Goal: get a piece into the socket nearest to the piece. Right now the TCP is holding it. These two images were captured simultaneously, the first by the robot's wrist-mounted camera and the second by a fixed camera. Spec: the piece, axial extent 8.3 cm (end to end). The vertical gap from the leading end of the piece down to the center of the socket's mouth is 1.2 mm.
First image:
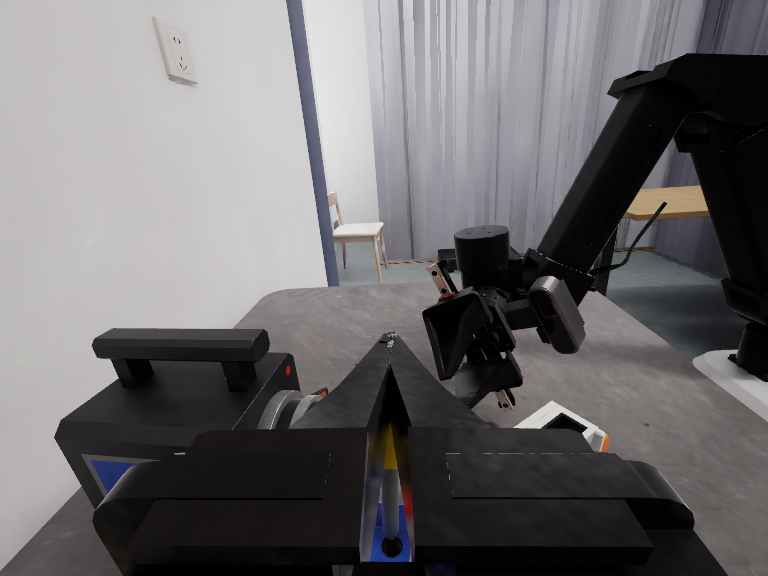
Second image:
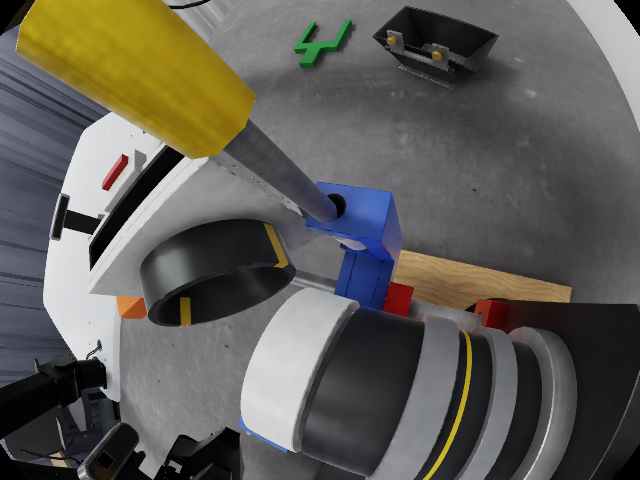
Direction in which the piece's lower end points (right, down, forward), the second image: [0.38, 0.23, 0.89]

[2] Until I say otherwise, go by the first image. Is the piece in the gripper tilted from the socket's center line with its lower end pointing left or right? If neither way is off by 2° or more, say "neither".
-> Left

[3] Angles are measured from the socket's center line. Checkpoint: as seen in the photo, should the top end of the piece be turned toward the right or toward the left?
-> left
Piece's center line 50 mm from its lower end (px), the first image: (389, 455)
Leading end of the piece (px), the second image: (331, 216)
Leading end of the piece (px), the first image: (390, 535)
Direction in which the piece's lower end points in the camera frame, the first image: [0.02, 0.91, 0.41]

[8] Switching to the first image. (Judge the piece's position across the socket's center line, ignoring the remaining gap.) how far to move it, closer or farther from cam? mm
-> closer, 4 mm

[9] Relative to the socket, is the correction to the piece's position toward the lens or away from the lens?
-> Toward the lens
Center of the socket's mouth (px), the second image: (332, 206)
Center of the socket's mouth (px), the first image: (391, 546)
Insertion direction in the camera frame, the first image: [0.07, 0.93, 0.37]
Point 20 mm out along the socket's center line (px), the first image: (388, 515)
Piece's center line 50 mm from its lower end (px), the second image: (222, 123)
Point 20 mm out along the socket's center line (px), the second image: (309, 182)
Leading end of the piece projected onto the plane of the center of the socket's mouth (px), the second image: (332, 217)

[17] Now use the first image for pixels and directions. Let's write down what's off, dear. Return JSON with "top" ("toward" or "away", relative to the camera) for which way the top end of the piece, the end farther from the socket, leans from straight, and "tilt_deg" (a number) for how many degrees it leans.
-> {"top": "toward", "tilt_deg": 2.4}

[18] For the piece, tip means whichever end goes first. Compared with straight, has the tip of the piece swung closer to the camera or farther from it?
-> farther
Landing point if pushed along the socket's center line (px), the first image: (390, 537)

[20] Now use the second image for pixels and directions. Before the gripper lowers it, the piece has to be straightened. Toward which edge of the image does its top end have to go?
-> Right

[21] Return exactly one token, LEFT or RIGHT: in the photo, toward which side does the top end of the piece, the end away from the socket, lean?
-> LEFT
